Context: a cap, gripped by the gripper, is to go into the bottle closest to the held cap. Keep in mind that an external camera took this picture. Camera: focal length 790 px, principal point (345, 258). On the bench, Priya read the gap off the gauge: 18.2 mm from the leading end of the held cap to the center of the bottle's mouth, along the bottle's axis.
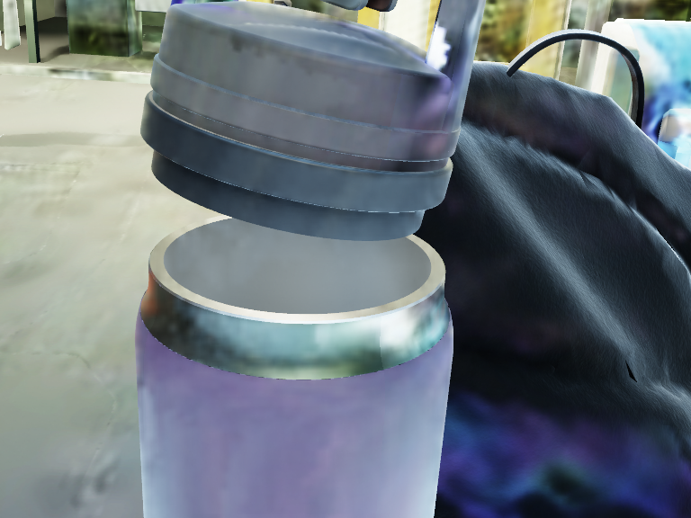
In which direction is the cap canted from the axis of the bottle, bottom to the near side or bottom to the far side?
Near side
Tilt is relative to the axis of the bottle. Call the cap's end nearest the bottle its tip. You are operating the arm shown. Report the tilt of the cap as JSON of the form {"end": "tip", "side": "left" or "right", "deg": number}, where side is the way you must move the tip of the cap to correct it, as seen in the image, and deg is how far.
{"end": "tip", "side": "right", "deg": 10}
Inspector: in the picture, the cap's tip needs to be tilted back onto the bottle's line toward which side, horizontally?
Right
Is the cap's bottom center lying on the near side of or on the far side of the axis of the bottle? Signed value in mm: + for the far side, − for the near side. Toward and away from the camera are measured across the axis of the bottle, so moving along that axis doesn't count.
0.0
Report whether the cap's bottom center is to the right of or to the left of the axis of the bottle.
Left
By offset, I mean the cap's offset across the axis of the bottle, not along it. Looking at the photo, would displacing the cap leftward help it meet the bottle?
No
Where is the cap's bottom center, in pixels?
(289, 189)
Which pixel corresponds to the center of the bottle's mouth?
(299, 256)
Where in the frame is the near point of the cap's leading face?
(287, 232)
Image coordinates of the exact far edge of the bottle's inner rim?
(299, 213)
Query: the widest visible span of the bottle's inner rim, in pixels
269 px
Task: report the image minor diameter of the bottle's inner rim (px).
101 px
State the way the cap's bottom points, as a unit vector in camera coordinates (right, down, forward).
[-0.23, 0.92, 0.32]
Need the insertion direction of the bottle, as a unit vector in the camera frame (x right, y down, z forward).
[-0.05, 0.93, 0.37]
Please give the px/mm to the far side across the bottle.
1.4
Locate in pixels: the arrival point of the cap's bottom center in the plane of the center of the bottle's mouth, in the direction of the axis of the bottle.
(287, 255)
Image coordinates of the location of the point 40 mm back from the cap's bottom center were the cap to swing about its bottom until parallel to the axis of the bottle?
(293, 27)
